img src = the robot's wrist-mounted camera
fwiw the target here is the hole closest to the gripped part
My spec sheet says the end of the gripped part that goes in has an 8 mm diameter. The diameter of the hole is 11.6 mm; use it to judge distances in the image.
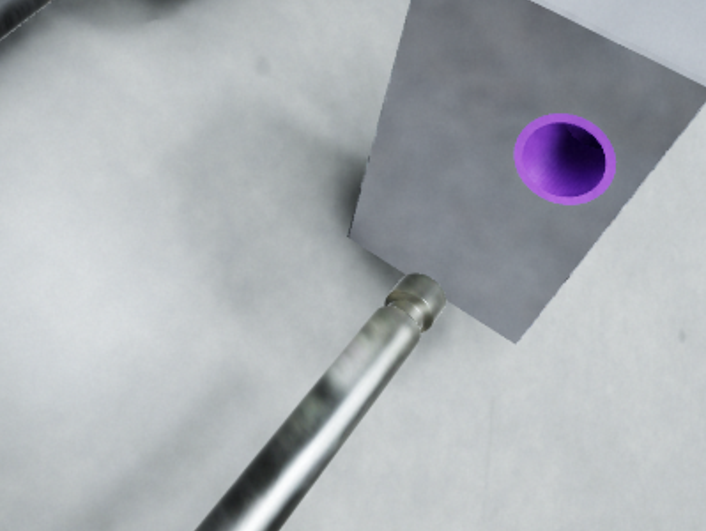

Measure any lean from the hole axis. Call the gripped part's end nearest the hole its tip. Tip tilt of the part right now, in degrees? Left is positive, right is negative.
+2°
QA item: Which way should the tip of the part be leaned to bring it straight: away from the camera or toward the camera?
The tip should be leaned 6° toward the camera.
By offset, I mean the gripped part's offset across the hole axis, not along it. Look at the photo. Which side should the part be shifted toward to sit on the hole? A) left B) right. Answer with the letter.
B
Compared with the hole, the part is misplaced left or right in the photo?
Left
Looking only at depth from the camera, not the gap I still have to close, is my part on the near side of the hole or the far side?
It's on the far side.
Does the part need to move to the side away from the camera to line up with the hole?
No
